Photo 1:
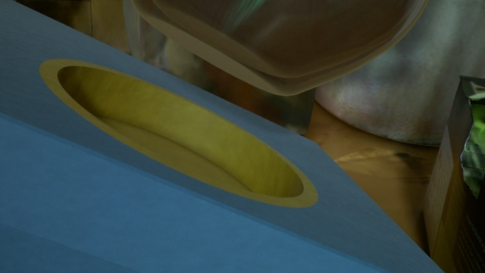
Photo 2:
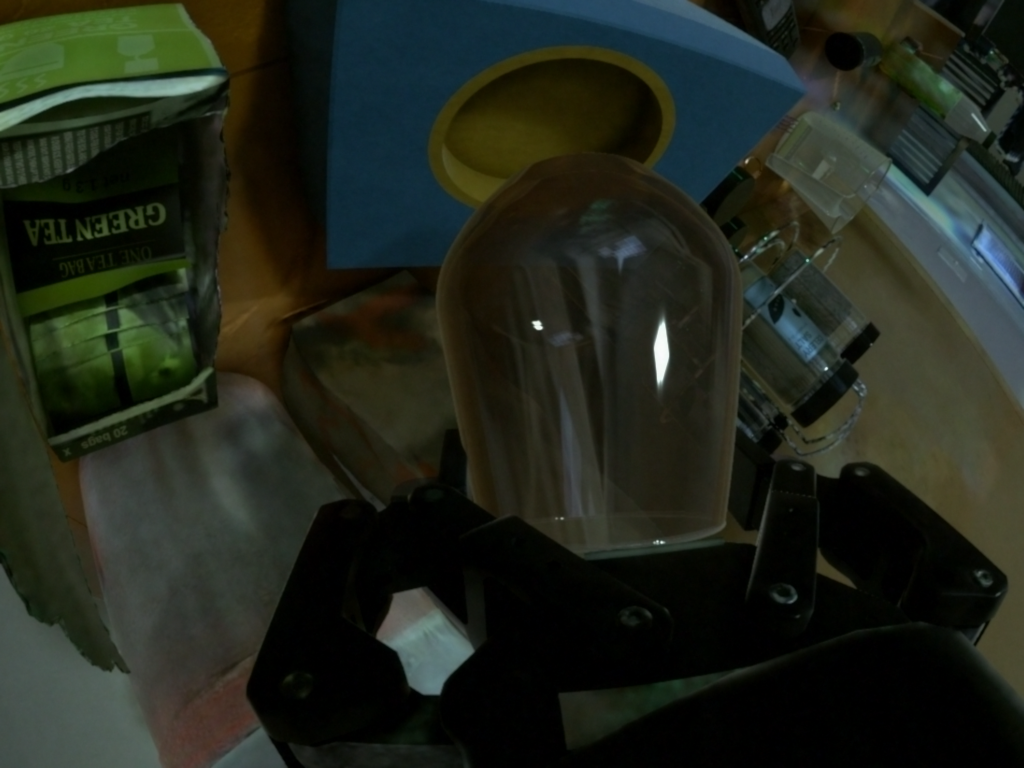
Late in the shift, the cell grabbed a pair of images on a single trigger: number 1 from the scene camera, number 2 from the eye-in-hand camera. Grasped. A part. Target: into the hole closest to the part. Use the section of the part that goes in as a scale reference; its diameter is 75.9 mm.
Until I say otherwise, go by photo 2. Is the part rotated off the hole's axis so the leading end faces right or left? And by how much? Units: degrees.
Right, 9.1°

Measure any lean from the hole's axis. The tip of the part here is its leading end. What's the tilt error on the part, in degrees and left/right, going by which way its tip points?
9.1° right
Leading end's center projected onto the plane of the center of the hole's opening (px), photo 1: (177, 123)
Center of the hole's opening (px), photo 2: (555, 144)
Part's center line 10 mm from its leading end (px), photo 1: (227, 25)
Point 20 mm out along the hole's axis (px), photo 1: (216, 66)
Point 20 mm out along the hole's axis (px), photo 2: (568, 187)
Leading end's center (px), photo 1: (210, 55)
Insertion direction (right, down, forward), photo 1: [-0.45, 0.87, 0.19]
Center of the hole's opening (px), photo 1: (187, 126)
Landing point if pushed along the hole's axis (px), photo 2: (564, 144)
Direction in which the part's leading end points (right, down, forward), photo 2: [-0.04, -0.99, 0.15]
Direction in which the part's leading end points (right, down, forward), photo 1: [-0.49, 0.87, 0.01]
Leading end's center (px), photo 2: (579, 192)

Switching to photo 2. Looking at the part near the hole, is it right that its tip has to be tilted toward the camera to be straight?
No

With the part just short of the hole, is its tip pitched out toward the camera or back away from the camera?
Out toward the camera
